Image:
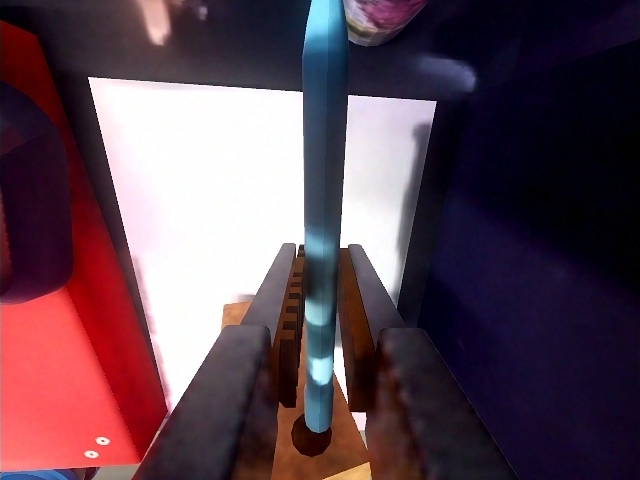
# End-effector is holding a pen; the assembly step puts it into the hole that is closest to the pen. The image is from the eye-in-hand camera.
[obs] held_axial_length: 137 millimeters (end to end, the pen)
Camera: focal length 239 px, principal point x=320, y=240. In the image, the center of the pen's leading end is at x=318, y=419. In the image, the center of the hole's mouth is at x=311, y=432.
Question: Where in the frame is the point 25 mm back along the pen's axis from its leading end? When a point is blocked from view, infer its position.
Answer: x=319, y=376
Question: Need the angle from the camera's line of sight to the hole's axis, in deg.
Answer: 31°
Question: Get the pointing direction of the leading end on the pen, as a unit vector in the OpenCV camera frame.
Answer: [-0.02, 0.92, 0.40]
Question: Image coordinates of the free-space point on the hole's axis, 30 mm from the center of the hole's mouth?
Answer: x=313, y=377
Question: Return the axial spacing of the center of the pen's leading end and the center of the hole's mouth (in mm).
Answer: 4.3 mm
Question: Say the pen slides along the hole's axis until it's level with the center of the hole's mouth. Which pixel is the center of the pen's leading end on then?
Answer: x=318, y=426
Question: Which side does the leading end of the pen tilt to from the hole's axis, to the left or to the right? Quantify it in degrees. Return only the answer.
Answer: Right, 1°
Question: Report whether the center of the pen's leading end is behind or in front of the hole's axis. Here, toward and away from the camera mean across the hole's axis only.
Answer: Behind
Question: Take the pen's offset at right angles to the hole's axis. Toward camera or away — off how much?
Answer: 2.3 mm away from the camera.
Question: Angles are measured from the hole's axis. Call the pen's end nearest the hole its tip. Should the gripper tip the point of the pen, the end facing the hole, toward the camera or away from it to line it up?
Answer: Toward the camera
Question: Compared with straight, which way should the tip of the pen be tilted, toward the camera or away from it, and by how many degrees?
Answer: Toward the camera, 3°
